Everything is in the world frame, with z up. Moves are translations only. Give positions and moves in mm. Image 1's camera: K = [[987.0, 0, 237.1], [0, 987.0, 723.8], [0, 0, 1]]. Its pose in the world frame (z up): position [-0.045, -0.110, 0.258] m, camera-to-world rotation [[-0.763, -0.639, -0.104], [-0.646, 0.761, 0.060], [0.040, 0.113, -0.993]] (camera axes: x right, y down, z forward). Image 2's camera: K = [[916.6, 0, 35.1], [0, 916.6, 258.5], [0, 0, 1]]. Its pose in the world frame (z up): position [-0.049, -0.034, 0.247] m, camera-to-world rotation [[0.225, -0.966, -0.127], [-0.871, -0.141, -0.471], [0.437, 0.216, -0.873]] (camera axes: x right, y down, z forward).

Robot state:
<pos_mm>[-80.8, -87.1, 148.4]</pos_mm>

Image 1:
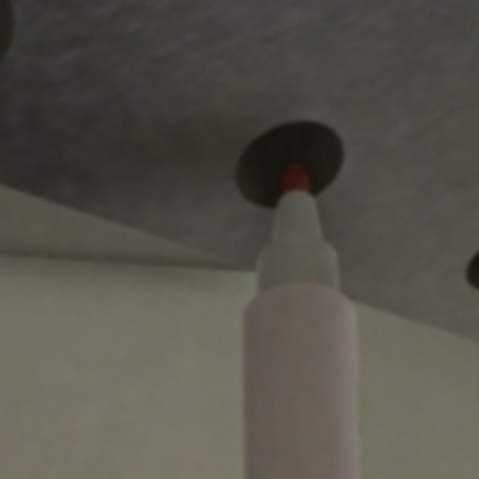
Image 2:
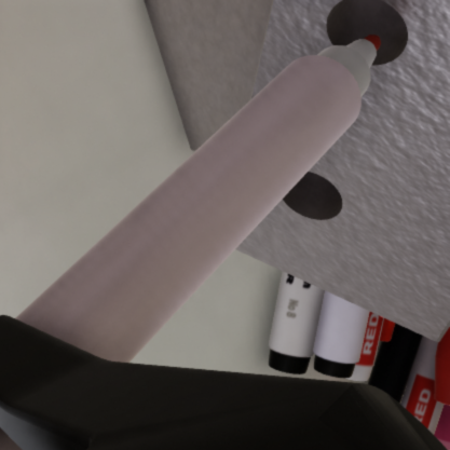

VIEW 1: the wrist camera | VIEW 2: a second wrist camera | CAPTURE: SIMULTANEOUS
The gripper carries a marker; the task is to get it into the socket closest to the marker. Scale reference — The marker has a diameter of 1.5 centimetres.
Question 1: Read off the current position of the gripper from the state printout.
[-80.8, -87.1, 148.4]
